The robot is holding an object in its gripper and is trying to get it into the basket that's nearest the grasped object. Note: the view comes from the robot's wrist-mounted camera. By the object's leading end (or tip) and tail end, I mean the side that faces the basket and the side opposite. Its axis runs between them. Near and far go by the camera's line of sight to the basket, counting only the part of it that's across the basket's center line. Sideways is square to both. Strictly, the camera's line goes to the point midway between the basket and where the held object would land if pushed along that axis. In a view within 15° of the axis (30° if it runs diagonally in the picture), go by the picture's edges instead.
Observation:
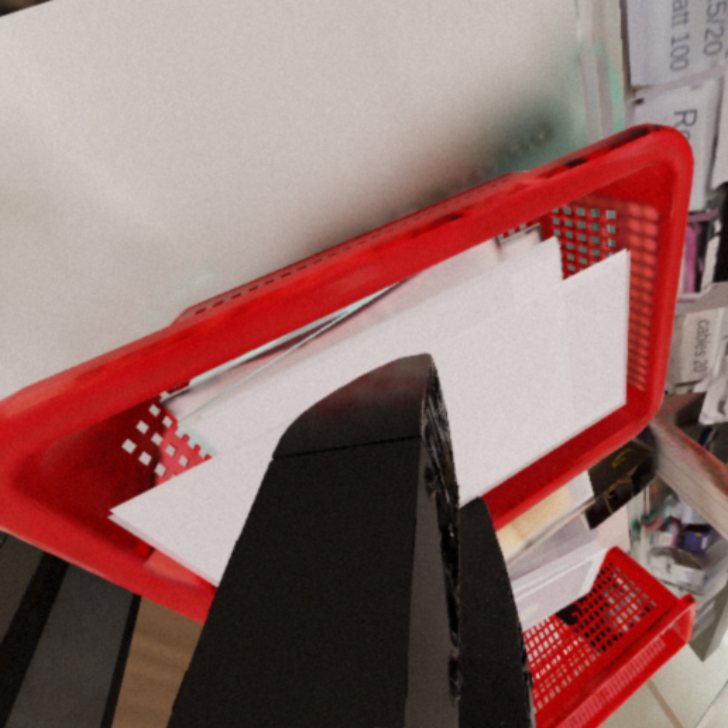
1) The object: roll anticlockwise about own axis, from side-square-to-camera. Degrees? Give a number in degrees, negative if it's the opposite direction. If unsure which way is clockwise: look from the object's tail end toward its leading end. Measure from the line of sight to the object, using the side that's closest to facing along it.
-4.1
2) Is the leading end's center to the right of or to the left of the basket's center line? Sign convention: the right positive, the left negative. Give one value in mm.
-7.9
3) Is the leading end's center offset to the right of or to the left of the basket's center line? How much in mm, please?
left, 7.9 mm
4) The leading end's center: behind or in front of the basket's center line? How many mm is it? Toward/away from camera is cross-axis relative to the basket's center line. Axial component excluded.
in front, 16.9 mm
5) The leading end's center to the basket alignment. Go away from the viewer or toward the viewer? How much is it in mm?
away, 16.9 mm
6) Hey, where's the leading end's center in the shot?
(447, 438)
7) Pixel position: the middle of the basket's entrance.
(468, 433)
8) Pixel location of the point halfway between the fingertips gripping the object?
(448, 410)
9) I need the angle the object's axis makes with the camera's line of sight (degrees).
53.3°
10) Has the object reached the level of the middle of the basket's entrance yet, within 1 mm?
no
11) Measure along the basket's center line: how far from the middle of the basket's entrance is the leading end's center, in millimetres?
8.7 mm
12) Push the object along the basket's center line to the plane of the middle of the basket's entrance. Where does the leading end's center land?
(438, 421)
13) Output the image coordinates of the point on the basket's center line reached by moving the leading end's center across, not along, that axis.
(477, 448)
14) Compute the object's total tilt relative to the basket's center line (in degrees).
0.6°
